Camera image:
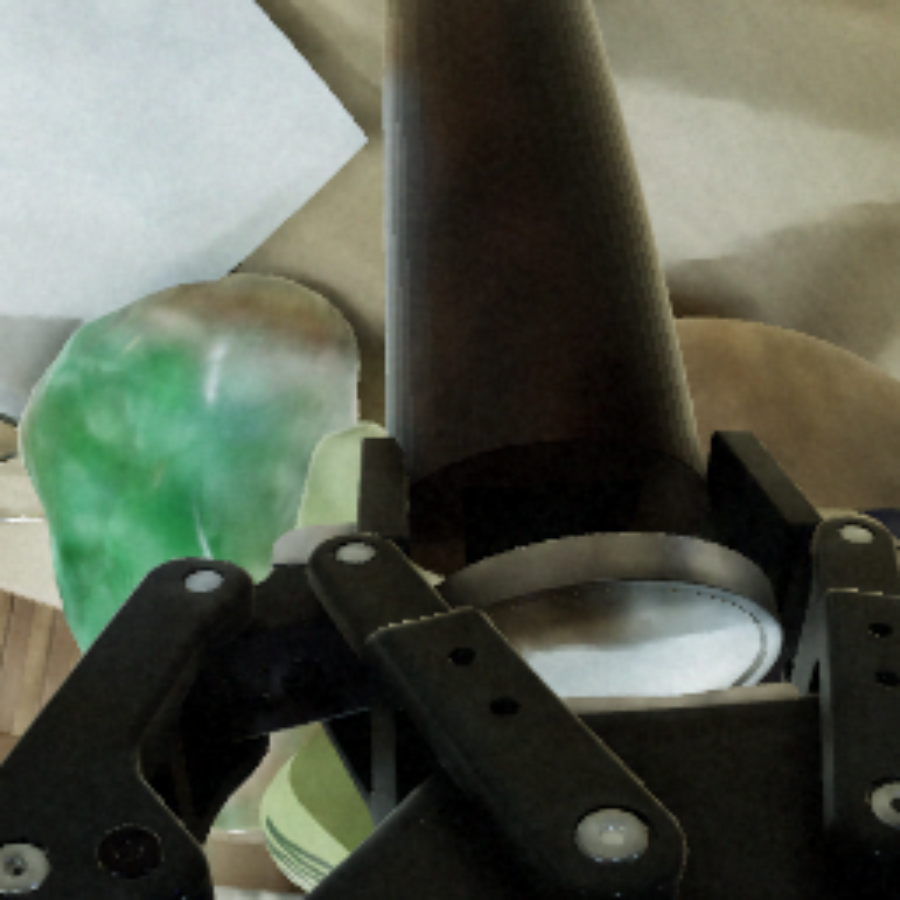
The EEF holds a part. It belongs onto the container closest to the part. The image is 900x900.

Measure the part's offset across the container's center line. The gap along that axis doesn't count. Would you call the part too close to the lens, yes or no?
Yes
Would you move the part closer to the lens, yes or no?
No
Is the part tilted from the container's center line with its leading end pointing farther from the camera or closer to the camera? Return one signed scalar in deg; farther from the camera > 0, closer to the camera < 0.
7
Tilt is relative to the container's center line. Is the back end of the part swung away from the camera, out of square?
No
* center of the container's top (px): (549, 524)
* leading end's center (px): (587, 634)
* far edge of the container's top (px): (557, 587)
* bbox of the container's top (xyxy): [385, 438, 710, 589]
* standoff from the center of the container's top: 23.4 mm
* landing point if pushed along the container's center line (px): (573, 496)
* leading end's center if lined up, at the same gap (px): (561, 657)
